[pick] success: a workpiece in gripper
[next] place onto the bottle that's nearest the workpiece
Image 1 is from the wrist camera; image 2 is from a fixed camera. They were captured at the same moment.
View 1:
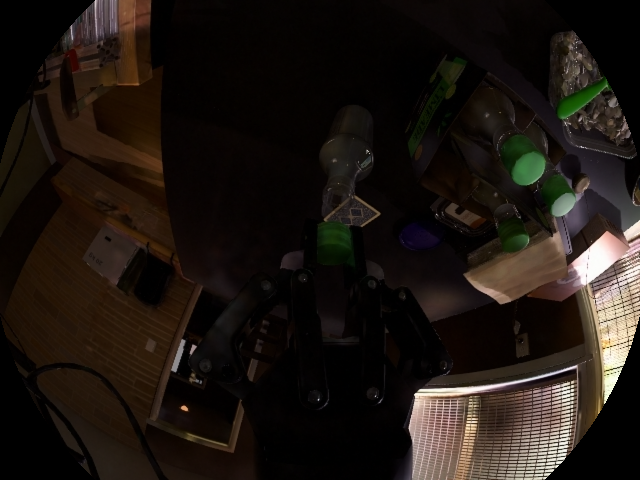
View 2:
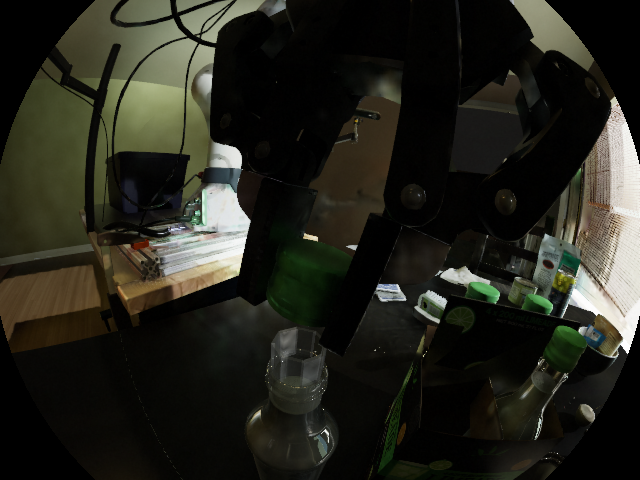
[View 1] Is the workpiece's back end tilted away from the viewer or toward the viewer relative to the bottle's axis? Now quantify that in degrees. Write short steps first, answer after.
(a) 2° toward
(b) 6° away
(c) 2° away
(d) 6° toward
Leading end at (330, 233)
10 mm back along its center line: (331, 245)
If it were straight, that would be at (328, 245)
The difference has a component of 0.3 px toward the viewer
At about 0.89 px/mm, that's 0.3 / 0.89 = 0.3 mm
Its back end leans asin(0.3 / 10) = 2° that way, so its leading end points away from the viewer
Answer: a

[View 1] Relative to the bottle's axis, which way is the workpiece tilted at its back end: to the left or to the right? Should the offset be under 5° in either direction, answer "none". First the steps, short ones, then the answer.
Leading end at (330, 233)
10 mm back along its center line: (331, 245)
If it were straight, that would be at (328, 245)
The difference has a component of 3.2 px to the right
At about 1.59 px/mm, that's 3.2 / 1.59 = 2.0 mm
Its back end leans asin(2.0 / 10) = 12° that way, so its leading end points to the left
Answer: right
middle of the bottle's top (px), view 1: (334, 213)
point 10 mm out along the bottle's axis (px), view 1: (332, 224)
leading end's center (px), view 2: (304, 302)
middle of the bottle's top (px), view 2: (299, 343)
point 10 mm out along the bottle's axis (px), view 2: (302, 320)
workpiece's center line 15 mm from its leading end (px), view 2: (319, 260)
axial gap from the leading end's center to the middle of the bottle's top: 17.4 mm
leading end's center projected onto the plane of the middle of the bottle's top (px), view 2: (300, 343)
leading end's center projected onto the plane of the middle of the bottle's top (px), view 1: (335, 214)
